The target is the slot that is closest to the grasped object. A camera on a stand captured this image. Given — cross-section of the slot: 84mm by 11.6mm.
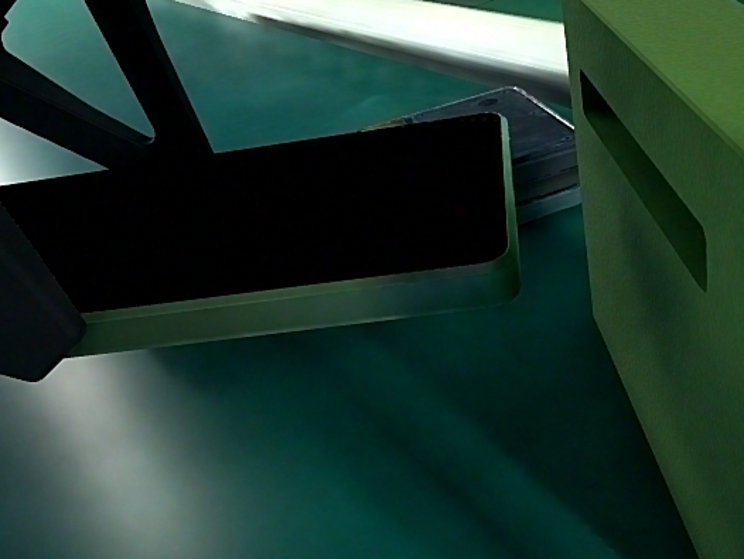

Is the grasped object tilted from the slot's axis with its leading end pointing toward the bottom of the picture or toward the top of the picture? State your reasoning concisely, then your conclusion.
Leading end at (513, 186)
50 mm back along its center line: (266, 221)
If it were straight, that would be at (262, 237)
The difference has a component of 15.2 px toward the top of the picture
At about 5.08 px/mm, that's 15.2 / 5.08 = 3.0 mm
Its rear end leans asin(3.0 / 50) = 3° that way, so its leading end points toward the bottom of the picture
So: Down

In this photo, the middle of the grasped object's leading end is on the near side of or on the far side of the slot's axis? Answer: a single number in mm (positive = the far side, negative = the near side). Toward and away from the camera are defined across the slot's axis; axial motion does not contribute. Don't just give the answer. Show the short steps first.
Leading end at (513, 186), slot at (630, 158)
Gap along the axis ≈ 22.8 mm
Pushed straight in, it lands at (630, 162)
Its miss has a component of 0.4 px to the far side
Scale that way ≈ 1.17 px/mm
Offset = 0.4 / 1.17 = 0.3 mm
So: +0.3

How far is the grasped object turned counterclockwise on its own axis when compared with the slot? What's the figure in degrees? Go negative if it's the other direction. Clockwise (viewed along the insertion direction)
+4

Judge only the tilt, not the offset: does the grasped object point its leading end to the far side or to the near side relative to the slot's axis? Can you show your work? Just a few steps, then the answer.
If it were straight, the grasped object would be seen about 85° from end-on
It's seen about 91° from end-on
Its rear end leans 91 - 85 = 6° to the far side, so its leading end points to the near side
So: Near side

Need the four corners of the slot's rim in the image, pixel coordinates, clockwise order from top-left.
(579, 66), (706, 231), (707, 298), (583, 114)

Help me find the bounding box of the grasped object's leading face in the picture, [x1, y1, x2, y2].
[506, 110, 524, 299]

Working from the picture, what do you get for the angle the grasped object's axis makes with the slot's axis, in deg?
7
